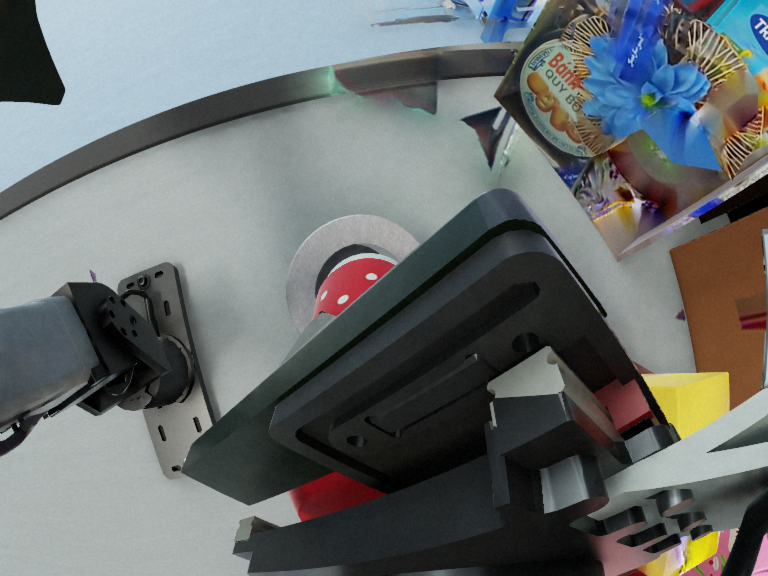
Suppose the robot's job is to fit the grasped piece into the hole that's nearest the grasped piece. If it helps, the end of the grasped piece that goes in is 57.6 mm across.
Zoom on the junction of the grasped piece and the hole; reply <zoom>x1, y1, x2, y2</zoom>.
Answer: <zoom>240, 180, 450, 390</zoom>
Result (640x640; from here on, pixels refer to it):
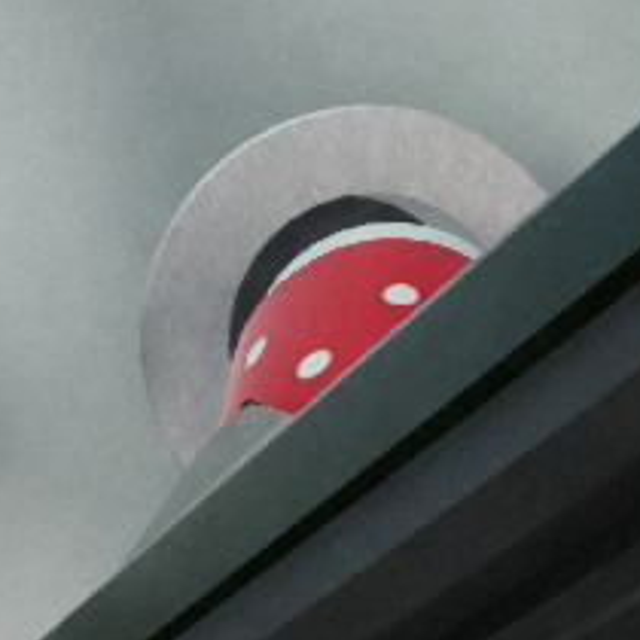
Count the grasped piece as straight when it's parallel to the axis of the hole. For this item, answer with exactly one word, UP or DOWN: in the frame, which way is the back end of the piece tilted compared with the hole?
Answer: DOWN
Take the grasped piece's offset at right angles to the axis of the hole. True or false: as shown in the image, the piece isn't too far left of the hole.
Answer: True
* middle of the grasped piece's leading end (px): (392, 347)
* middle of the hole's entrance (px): (375, 339)
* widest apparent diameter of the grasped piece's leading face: 272 px
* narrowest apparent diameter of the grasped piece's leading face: 232 px
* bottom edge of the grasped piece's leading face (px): (392, 457)
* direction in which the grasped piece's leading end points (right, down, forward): [-0.04, -0.51, 0.86]
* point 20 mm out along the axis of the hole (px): (392, 351)
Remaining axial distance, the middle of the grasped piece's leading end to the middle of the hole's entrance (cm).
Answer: Hard to tell from nearly end-on: roughly 0.50 to 2.90 cm. A side view would help.
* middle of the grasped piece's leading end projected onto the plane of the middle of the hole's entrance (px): (380, 339)
